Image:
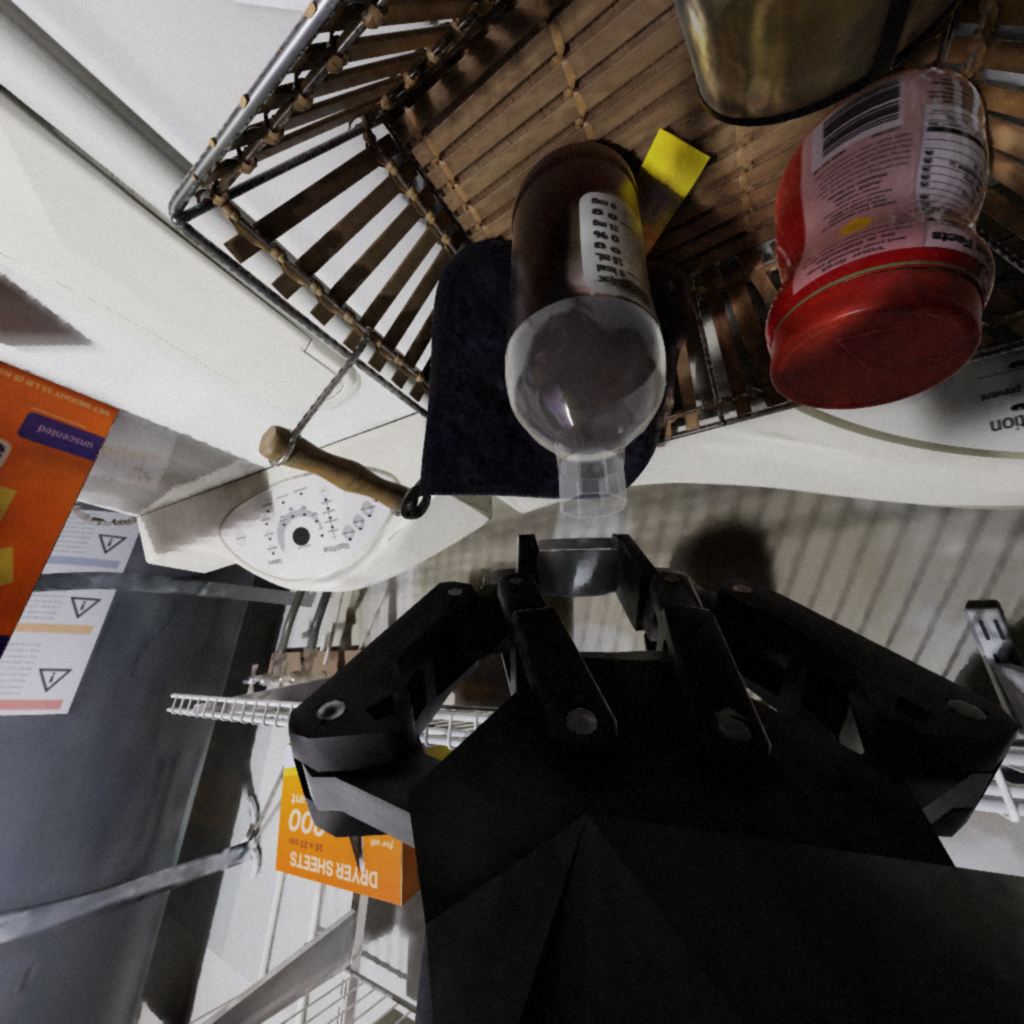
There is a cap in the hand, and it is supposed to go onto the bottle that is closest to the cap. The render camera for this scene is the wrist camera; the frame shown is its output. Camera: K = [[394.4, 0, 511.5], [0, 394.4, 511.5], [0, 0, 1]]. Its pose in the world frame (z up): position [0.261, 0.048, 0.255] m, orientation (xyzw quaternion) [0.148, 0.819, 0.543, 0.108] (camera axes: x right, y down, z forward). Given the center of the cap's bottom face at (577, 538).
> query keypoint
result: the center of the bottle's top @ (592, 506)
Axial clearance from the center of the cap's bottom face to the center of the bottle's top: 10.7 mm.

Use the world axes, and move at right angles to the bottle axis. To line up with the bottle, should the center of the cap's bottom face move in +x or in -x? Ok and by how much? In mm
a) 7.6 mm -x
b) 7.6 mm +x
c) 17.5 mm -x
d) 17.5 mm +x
a
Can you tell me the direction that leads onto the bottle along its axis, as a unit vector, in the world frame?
[0.00, 0.00, -1.00]
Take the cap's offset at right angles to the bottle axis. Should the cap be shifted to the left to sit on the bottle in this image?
No
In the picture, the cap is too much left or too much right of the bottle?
Too much left
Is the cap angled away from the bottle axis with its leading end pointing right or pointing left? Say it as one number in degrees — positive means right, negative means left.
1
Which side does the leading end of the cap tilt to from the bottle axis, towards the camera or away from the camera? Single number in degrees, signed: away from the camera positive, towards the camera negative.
-18
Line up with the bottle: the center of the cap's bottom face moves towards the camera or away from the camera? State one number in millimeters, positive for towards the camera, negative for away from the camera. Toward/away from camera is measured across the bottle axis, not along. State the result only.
6.2
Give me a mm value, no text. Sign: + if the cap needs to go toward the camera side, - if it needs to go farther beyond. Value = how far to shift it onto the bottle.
6.2
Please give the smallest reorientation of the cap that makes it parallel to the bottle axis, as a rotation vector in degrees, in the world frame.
[17, -4, 0]
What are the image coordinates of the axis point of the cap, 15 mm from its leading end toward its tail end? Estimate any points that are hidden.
(578, 577)
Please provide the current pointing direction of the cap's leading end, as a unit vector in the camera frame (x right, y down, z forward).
[-0.02, -1.00, 0.09]
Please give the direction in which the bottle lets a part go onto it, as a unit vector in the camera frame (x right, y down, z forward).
[0.02, -0.92, 0.39]
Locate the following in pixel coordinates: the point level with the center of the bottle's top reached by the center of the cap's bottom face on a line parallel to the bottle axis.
(575, 513)
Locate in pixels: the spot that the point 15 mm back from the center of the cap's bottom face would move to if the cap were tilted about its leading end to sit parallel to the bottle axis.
(579, 576)
